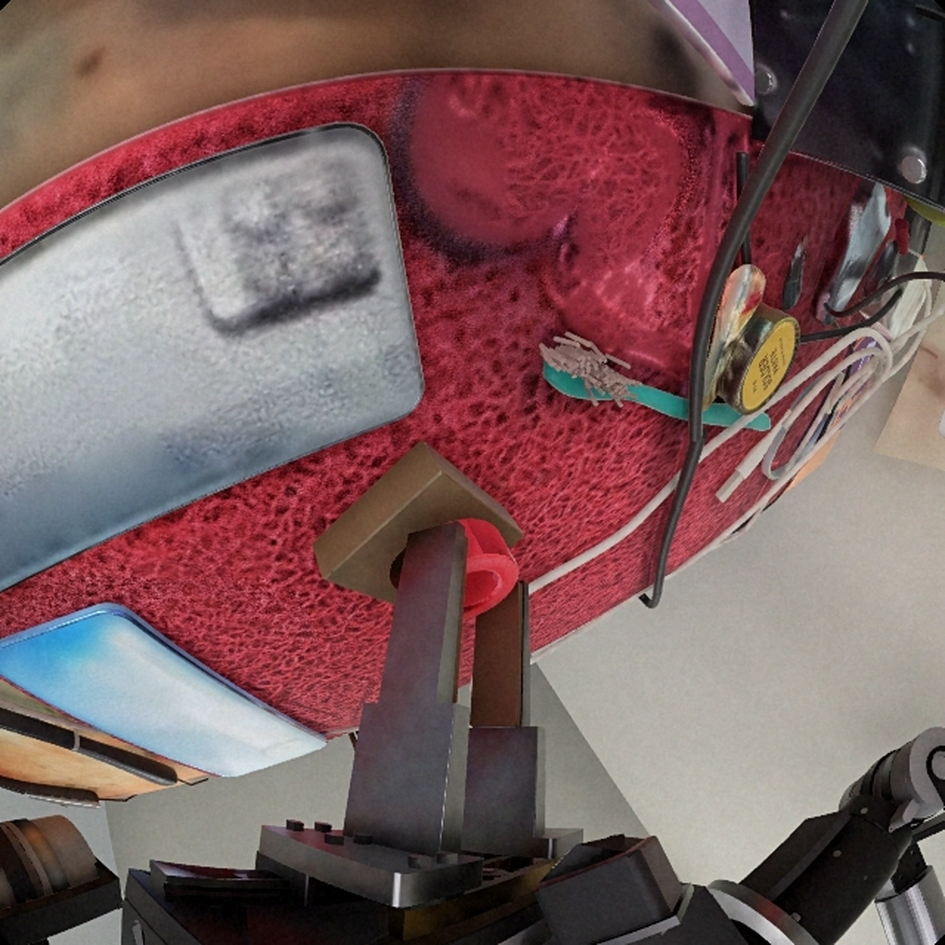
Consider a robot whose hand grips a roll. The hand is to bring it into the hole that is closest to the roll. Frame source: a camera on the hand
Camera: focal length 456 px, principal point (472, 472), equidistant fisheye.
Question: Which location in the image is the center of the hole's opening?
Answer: (436, 562)
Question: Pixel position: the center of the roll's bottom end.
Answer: (453, 553)
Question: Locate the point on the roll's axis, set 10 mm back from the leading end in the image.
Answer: (465, 577)
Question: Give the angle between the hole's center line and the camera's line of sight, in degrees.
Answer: 56
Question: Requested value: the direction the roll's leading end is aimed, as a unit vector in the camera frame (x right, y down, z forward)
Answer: [-0.36, -0.61, 0.71]
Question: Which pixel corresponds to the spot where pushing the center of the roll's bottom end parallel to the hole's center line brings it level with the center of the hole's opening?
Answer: (451, 549)
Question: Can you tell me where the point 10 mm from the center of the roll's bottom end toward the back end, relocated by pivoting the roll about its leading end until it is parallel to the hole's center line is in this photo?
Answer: (467, 577)
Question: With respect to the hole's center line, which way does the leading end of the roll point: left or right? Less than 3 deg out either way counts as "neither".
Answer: Right
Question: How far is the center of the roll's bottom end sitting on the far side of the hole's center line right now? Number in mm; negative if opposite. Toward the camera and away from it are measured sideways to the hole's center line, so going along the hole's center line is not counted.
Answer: -1.9
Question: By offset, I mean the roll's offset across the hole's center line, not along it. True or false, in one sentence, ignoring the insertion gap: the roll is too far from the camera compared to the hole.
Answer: False, it is not too far from the camera.
